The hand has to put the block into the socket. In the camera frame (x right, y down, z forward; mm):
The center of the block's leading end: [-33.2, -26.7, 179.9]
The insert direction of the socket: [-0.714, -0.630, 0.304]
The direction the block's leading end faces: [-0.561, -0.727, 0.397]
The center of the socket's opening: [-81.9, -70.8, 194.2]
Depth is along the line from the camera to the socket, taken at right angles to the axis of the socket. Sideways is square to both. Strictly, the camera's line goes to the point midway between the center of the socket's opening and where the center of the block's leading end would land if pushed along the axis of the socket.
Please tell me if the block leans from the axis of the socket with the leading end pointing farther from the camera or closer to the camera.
Farther
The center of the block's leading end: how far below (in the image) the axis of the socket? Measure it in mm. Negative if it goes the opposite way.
1
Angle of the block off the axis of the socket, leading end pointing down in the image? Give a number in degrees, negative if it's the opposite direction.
-10
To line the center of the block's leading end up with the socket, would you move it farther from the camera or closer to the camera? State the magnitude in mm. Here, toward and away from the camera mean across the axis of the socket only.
Closer, 6 mm
